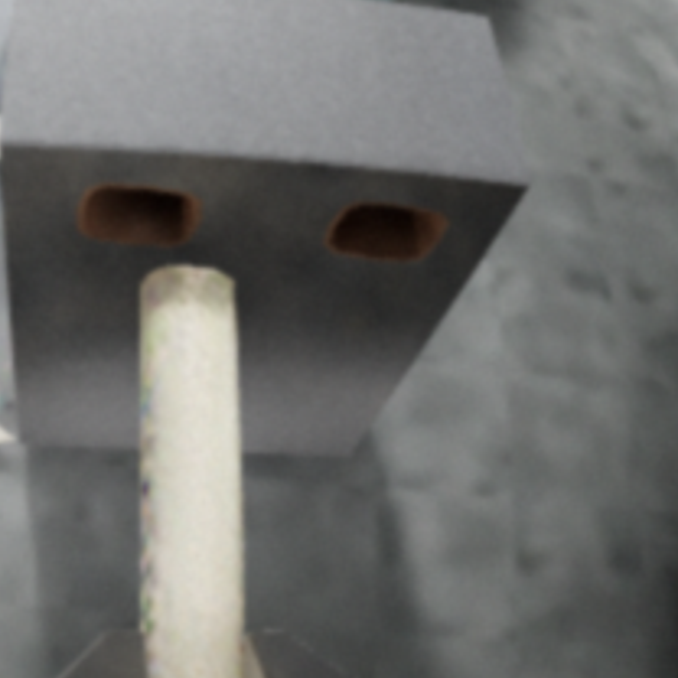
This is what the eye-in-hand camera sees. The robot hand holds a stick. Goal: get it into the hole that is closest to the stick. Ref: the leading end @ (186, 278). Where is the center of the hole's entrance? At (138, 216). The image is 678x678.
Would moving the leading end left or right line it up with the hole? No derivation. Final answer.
left
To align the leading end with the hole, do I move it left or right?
left
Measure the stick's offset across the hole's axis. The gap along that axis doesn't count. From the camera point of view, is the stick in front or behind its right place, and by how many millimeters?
Behind, 1.8 mm
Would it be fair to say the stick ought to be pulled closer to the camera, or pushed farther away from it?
pulled
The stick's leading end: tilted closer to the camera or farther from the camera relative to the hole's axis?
closer
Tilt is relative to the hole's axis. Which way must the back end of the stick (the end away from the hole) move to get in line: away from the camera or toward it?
Toward it
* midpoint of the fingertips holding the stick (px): (183, 676)
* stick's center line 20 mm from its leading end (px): (189, 433)
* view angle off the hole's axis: 54°
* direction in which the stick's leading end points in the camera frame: [0.00, -0.96, 0.28]
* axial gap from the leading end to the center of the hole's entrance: 8.1 mm
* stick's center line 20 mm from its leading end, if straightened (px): (188, 427)
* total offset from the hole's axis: 6.1 mm
